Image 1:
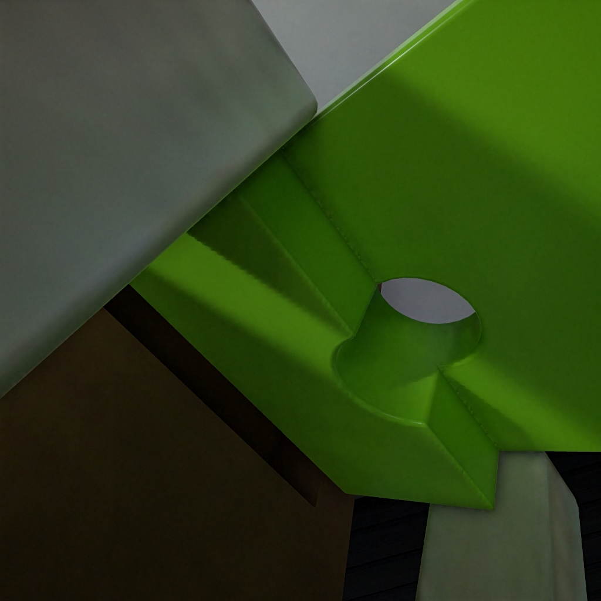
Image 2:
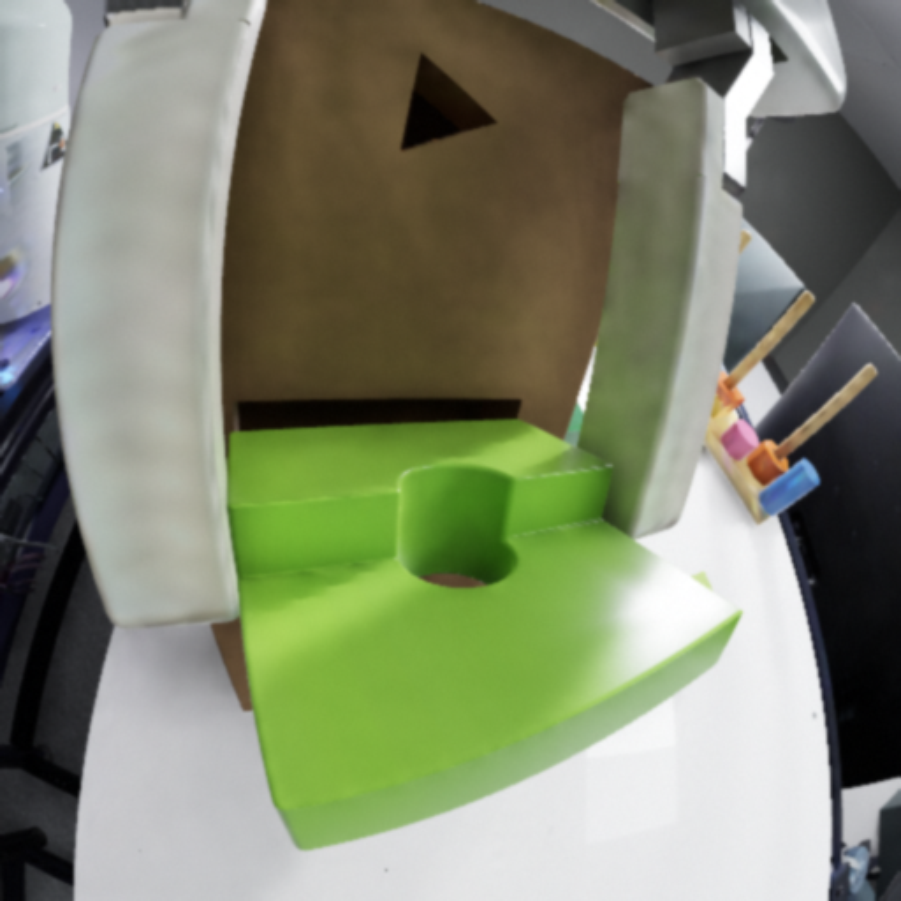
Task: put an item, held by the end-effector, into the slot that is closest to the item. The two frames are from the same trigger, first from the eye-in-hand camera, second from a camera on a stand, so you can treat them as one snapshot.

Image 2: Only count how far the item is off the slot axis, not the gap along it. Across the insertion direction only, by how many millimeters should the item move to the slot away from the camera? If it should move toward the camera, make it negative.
-0.6 mm
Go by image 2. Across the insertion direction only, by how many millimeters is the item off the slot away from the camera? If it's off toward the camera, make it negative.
+0.6 mm
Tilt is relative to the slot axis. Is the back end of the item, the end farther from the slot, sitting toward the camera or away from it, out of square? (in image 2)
Toward the camera
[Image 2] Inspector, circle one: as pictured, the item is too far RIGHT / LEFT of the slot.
Left
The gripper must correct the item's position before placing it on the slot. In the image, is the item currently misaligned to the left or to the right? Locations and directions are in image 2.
To the left
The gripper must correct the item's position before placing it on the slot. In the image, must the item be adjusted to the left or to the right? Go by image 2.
To the right
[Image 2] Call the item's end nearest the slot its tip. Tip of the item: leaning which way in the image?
Left
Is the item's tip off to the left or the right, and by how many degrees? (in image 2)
The left, 8°
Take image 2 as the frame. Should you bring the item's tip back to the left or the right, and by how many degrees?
The right, 8°
